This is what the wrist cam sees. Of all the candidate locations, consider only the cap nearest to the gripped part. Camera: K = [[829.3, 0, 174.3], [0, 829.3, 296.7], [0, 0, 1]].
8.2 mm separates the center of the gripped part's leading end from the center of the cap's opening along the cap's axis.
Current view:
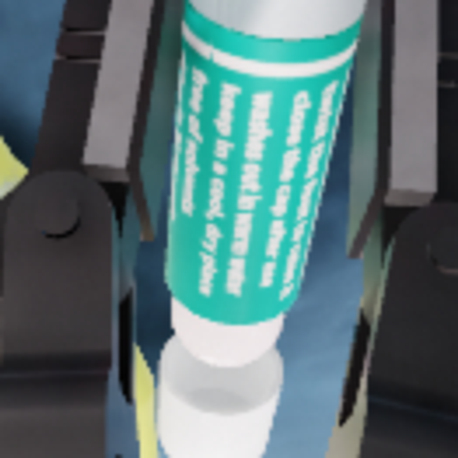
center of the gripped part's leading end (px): (224, 332)
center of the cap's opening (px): (221, 364)
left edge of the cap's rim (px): (168, 357)
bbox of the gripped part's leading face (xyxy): [178, 299, 270, 367]
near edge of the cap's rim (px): (216, 407)
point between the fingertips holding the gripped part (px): (272, 13)
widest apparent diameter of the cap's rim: 107 px
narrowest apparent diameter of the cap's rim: 81 px
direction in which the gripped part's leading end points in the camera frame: [-0.06, 0.70, 0.72]
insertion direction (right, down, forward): [-0.04, 0.70, 0.71]
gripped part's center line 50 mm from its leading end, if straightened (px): (251, 128)
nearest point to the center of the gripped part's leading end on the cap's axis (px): (225, 339)
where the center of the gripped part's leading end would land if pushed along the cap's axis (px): (221, 357)
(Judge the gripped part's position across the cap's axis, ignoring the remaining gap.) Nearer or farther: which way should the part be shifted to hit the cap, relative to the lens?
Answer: Nearer
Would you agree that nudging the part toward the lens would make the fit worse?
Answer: No
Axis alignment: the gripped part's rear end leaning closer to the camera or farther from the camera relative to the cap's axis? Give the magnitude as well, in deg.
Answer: closer, 0.2°
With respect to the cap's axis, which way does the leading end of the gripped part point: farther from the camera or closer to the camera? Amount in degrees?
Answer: farther, 0.2°
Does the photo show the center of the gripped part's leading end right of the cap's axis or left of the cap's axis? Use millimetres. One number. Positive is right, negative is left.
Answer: 0
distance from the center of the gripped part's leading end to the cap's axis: 2 mm
